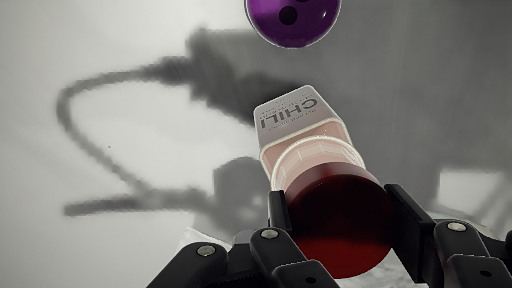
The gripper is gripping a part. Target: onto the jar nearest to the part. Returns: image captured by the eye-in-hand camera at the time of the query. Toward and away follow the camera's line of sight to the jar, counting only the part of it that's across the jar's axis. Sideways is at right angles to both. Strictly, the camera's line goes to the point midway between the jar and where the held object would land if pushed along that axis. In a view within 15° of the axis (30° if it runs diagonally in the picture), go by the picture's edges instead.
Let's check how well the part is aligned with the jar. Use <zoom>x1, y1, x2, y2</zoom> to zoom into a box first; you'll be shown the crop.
<zoom>220, 68, 440, 288</zoom>
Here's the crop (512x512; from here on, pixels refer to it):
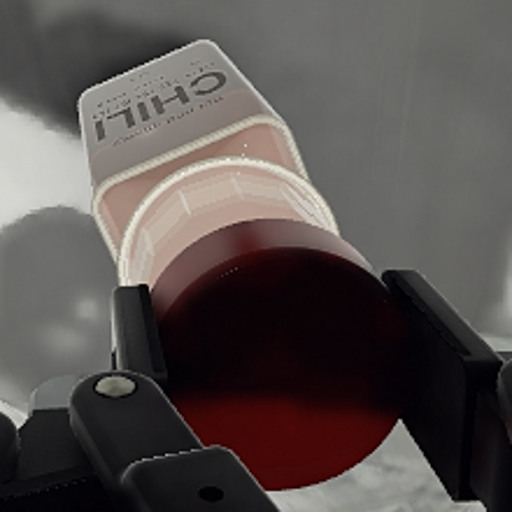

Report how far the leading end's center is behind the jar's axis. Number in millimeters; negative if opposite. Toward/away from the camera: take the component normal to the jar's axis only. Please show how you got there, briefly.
Leading end at (264, 337), jar at (243, 294)
Gap along the axis ≈ 2.8 mm
Pushed straight on, it lands at (260, 329)
Its miss has a component of 39.1 px away from the viewer
Scale that way ≈ 5.05 px/mm
Offset = 39.1 / 5.05 = 7.7 mm
=> 7.7

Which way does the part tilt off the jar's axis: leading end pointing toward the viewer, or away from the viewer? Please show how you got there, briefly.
Leading end at (264, 337)
10 mm back along its center line: (276, 363)
If it were straight, that would be at (277, 366)
The difference has a component of 2.8 px toward the viewer
At about 5.3 px/mm, that's 2.8 / 5.3 = 0.5 mm
Its rear end leans asin(0.5 / 10) = 3° that way, so its leading end points away from the viewer
=> away
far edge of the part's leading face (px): (309, 438)
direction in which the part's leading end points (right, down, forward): [-0.02, -0.27, 0.96]
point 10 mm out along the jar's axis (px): (255, 321)
